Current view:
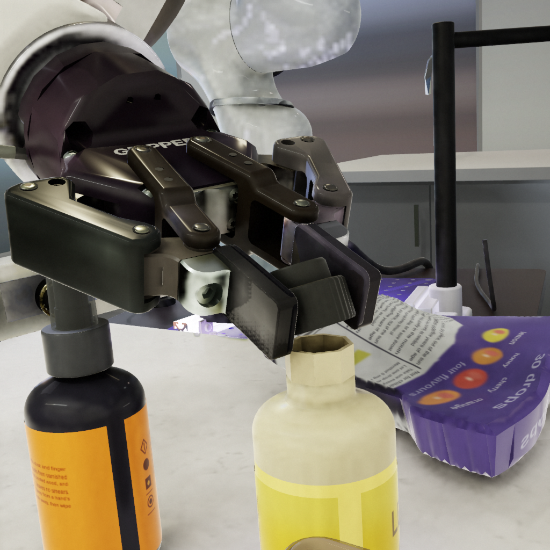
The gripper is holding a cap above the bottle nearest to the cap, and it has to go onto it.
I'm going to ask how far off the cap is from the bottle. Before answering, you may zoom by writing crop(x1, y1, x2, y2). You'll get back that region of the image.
crop(240, 220, 390, 370)
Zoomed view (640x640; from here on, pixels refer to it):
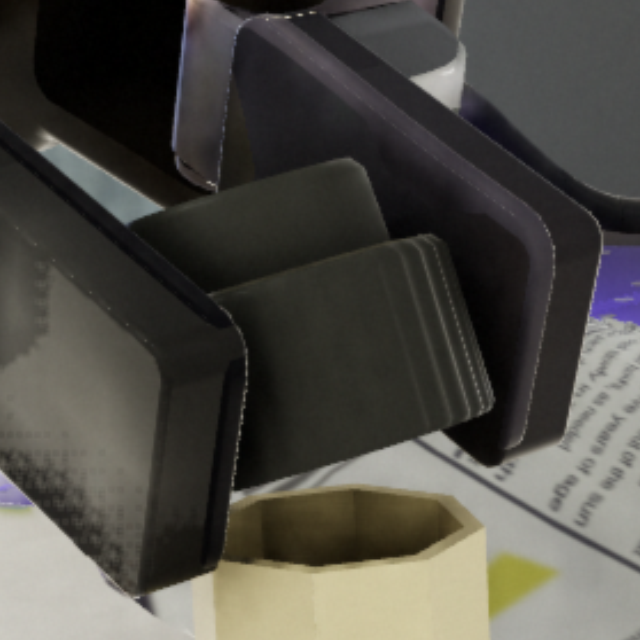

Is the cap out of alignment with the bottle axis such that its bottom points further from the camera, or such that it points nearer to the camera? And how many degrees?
Nearer, 13.3°

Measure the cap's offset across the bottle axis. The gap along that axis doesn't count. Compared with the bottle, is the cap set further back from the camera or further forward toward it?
Further forward

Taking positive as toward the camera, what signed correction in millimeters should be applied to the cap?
-1.5 mm
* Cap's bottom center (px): (318, 459)
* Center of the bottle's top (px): (334, 526)
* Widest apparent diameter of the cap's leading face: 371 px
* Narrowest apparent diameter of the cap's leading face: 18 px
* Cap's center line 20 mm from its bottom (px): (240, 199)
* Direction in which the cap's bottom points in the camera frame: [0.29, 0.96, -0.04]
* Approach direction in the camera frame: [0.06, 0.98, 0.20]
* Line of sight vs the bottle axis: 72.7°
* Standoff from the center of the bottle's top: 0.56 cm
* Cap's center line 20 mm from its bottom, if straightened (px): (304, 193)
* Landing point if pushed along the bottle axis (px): (321, 533)
